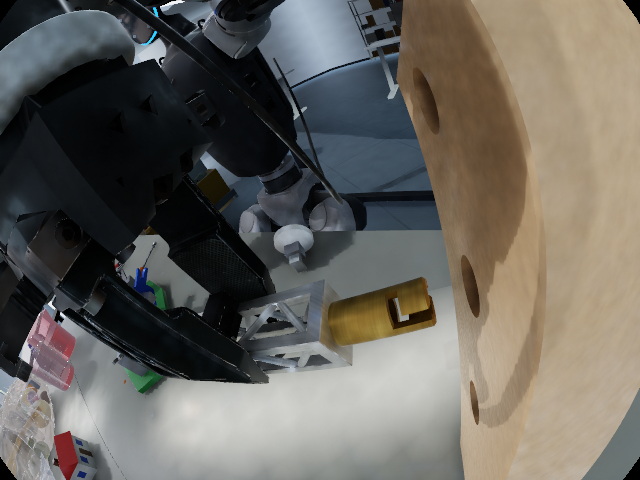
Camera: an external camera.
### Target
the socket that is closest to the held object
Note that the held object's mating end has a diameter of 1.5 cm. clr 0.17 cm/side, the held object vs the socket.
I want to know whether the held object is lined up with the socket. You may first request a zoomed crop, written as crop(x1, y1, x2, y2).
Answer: crop(230, 190, 500, 460)
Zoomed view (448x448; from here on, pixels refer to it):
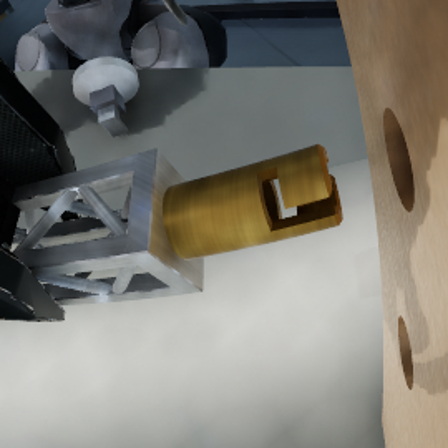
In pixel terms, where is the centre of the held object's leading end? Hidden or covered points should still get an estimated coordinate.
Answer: (333, 183)
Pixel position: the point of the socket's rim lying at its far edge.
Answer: (389, 162)
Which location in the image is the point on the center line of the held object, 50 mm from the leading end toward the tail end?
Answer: (97, 238)
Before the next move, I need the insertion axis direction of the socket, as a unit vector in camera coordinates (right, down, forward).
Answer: [0.92, -0.25, -0.30]
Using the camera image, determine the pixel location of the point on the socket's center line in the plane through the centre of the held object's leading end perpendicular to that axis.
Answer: (332, 176)
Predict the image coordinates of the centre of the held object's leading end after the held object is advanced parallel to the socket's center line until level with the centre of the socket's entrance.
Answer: (397, 166)
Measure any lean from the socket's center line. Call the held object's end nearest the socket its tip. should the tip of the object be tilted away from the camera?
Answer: yes
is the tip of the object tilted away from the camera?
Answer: no
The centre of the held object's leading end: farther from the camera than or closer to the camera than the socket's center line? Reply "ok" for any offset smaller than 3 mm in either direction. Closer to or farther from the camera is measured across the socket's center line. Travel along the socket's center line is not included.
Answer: ok
